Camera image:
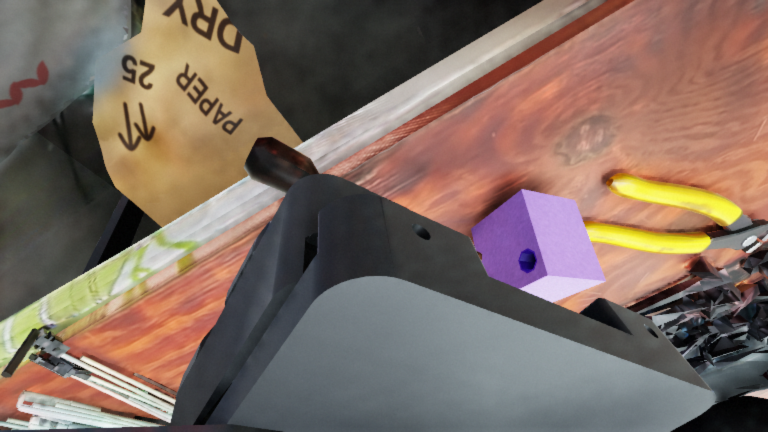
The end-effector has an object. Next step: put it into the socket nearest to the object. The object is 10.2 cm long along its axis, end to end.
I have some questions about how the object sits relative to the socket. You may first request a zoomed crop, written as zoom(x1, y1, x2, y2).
zoom(470, 190, 580, 300)
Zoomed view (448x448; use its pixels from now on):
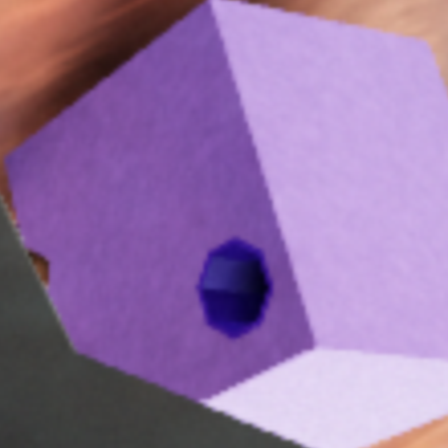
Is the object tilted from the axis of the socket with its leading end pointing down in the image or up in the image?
Down
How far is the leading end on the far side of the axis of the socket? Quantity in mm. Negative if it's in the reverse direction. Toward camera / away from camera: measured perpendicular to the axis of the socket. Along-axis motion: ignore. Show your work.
Leading end at [26, 285], socket at [234, 288]
Gap along the axis ≈ 28.4 mm
Pushed straight in, it lands at [229, 307]
Its miss has a component of 3.3 px farther from the camera
Scale that way ≈ 6.49 px/mm
Offset = 3.3 / 6.49 = 0.5 mm
Answer: +0.5
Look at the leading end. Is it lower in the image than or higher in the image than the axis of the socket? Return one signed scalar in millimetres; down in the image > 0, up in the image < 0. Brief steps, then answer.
Leading end at [26, 285], socket at [234, 288]
Gap along the axis ≈ 28.4 mm
Pushed straight in, it lands at [229, 307]
Its miss has a component of 19.8 px down in the image
Scale that way ≈ 8.75 px/mm
Offset = 19.8 / 8.75 = 2.3 mm
Answer: +2.3
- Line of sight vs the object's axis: 57°
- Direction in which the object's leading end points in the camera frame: [0.86, 0.41, 0.30]
